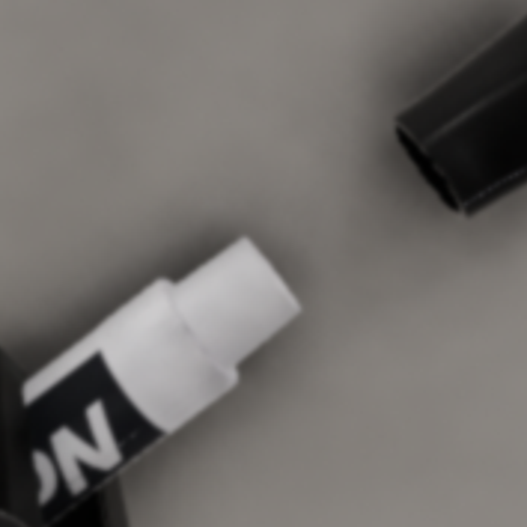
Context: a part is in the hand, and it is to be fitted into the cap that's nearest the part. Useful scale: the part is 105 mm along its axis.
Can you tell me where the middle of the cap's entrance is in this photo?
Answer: [427, 169]
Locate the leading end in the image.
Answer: [272, 273]
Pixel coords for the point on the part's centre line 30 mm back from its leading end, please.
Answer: [95, 407]
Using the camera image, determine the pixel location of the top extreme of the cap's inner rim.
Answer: [395, 126]
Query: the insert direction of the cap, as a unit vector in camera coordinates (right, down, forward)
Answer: [0.82, -0.57, -0.10]
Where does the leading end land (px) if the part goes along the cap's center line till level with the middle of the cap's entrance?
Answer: [425, 172]
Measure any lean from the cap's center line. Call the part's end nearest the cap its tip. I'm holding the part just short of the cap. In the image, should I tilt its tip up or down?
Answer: Down
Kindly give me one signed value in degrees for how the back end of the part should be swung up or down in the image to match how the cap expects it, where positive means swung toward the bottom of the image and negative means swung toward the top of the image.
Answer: -3.6°
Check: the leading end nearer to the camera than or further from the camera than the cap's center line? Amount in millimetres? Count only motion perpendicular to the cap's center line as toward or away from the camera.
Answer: Can't tell exactly from this view: probably between 3.0 mm nearer and 8.0 mm further. I'd look again from closer, or from another side.
